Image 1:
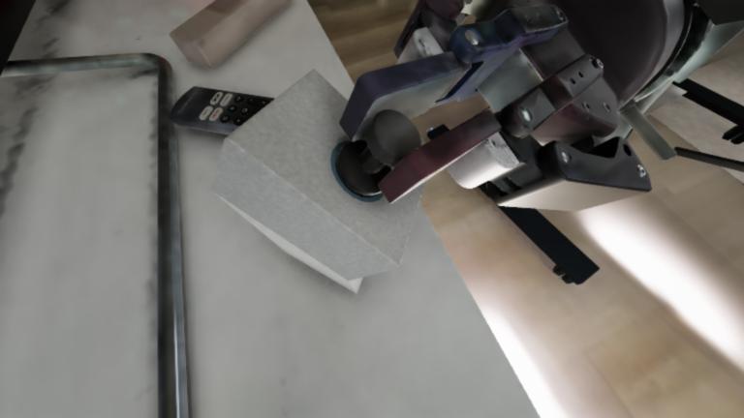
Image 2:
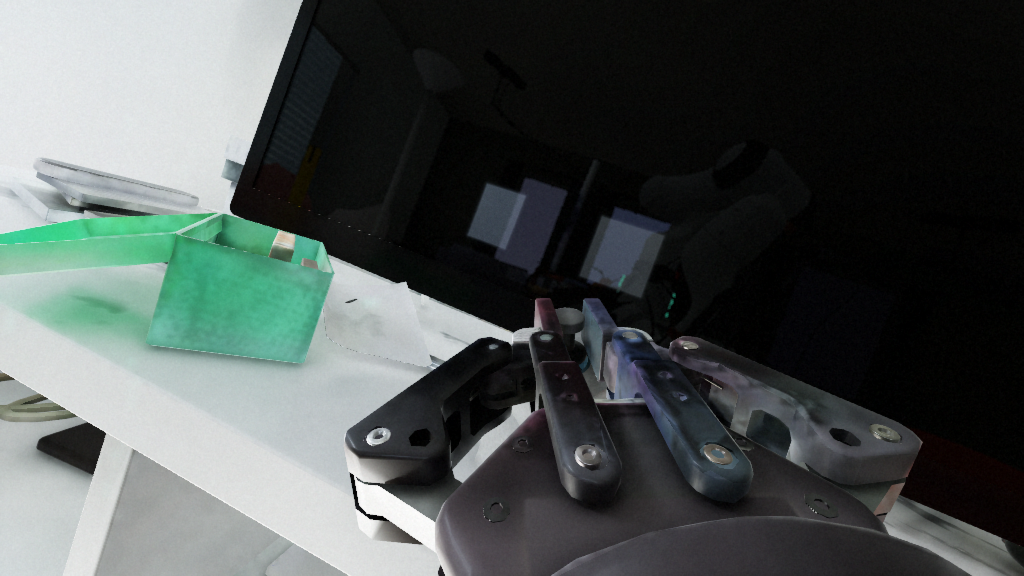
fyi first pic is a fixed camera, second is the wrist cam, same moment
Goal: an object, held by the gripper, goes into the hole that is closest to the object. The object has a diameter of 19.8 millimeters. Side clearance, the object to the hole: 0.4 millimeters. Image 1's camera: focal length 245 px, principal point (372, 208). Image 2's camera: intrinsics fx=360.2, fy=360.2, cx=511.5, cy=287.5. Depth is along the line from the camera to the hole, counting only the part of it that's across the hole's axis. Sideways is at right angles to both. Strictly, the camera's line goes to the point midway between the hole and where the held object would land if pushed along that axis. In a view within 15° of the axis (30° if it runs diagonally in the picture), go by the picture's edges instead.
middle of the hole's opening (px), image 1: (361, 170)
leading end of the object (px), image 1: (363, 169)
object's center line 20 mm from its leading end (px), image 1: (395, 137)
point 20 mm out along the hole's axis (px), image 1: (399, 138)
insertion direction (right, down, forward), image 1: [-0.59, 0.35, 0.73]
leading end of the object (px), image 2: (565, 354)
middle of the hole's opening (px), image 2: (566, 357)
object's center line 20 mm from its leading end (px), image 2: (567, 319)
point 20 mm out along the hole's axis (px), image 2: (567, 326)
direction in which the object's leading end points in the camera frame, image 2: [0.03, 0.90, 0.44]
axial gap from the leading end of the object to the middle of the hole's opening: 1.5 mm
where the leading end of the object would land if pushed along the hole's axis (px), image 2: (565, 357)
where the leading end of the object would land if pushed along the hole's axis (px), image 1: (360, 171)
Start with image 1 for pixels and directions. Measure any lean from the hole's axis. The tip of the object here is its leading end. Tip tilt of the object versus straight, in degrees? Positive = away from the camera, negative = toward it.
+8°
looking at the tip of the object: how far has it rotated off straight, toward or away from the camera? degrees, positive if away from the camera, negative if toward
+8°
